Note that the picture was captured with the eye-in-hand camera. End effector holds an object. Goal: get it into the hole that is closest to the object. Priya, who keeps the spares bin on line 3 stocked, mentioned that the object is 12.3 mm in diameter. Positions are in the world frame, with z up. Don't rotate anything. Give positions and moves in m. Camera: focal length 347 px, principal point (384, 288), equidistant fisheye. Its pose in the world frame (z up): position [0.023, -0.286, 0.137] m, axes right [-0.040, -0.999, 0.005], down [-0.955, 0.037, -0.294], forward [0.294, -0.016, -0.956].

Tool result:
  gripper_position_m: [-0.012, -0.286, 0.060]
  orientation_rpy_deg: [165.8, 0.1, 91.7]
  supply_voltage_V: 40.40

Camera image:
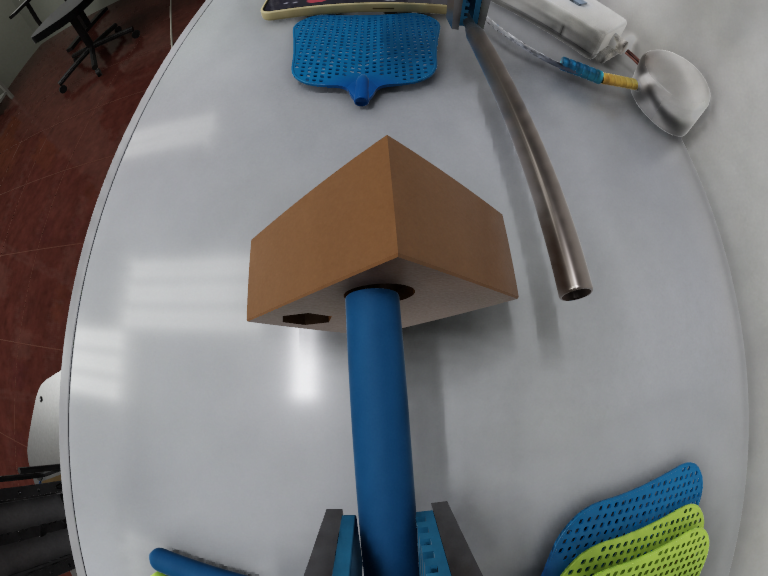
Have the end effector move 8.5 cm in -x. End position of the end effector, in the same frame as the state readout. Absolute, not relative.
[-0.097, -0.286, 0.060]
